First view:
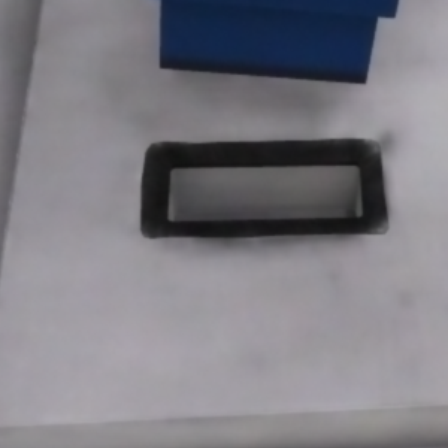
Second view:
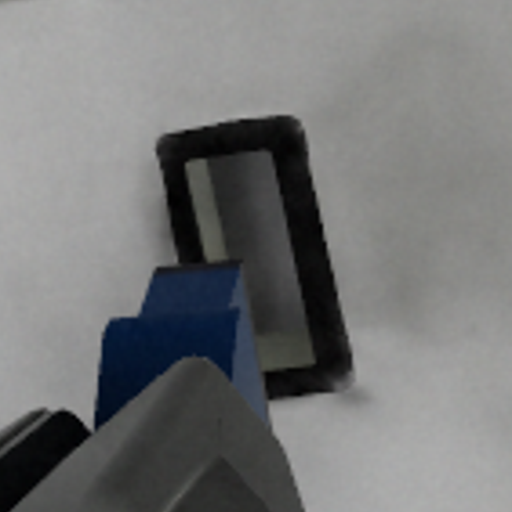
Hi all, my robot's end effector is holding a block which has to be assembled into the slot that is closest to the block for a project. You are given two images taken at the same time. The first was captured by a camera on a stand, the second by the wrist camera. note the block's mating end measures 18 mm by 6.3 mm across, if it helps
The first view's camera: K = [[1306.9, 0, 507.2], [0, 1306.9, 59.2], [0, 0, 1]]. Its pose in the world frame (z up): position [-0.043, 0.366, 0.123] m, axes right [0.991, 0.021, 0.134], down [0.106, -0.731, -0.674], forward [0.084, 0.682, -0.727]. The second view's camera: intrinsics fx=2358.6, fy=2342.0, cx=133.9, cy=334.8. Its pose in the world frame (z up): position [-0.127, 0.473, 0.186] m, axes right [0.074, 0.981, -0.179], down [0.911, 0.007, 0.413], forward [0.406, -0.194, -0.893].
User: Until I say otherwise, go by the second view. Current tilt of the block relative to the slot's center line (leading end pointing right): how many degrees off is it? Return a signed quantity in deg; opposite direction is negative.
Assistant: -2

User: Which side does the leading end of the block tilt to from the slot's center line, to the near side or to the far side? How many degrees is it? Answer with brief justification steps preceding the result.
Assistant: If it were straight, the block would be seen about 27° from end-on
It's seen about 30° from end-on
Its tail end leans 30 - 27 = 3° to the far side, so its leading end points to the near side
So: Near side, 3°

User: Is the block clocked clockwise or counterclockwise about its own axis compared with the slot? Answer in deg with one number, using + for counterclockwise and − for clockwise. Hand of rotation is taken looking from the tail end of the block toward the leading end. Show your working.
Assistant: Across its leading end, its midline runs from [176, 377] to [262, 370]
Matched to the slot, that would run from [176, 379] to [261, 368]
So it's rolled about 3° clockwise
So: -3

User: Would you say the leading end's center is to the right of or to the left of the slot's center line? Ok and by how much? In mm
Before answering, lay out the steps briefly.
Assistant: Leading end at [219, 373], slot at [250, 266]
Gap along the axis ≈ 20.3 mm
Pushed straight in, it lands at [256, 265]
Its miss has a component of 5.5 px right
Scale that way ≈ 12.6 px/mm
Offset = 5.5 / 12.6 = 0.4 mm
So: Right, 0.4 mm
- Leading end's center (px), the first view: [266, 50]
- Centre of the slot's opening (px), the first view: [266, 190]
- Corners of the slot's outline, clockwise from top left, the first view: [170, 163], [360, 160], [363, 217], [167, 222]
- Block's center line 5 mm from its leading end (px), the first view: [269, 11]
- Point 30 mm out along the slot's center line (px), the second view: [190, 435]
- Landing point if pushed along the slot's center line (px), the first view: [266, 186]
